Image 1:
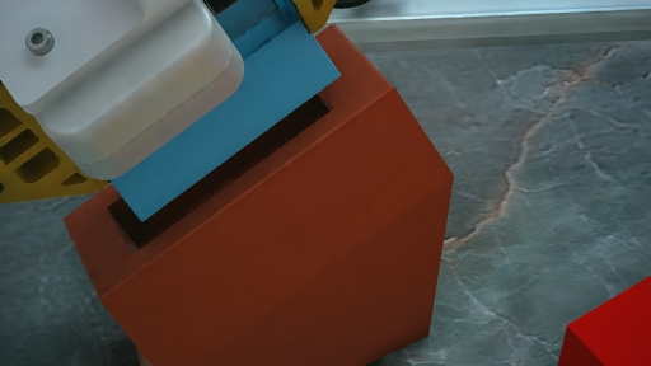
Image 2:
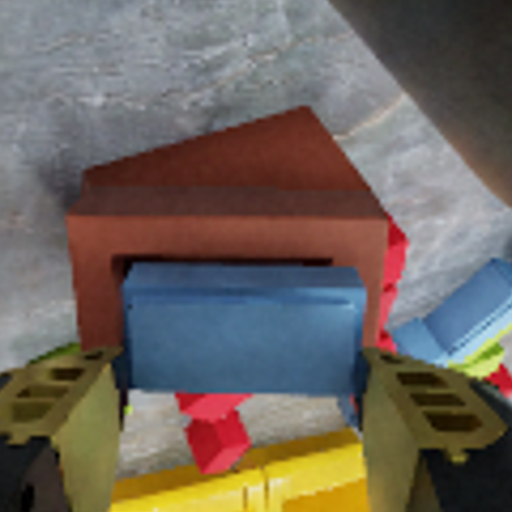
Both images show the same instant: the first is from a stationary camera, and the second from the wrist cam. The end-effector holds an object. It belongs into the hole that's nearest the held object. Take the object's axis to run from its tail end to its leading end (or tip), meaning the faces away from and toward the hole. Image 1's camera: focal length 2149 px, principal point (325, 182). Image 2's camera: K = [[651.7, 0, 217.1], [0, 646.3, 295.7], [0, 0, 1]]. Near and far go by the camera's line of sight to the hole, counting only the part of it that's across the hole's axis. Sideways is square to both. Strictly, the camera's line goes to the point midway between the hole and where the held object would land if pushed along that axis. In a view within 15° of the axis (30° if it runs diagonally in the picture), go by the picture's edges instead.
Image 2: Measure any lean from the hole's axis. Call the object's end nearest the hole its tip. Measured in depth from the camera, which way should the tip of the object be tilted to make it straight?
Toward the camera
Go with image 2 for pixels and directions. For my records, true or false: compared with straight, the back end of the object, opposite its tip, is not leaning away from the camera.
True
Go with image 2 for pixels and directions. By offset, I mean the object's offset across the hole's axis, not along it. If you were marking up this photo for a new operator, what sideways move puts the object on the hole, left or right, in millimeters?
Left, 6.9 mm
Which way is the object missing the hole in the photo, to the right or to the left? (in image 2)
It's missing it to the right.
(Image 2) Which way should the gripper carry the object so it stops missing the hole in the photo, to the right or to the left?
It should carry it to the left.
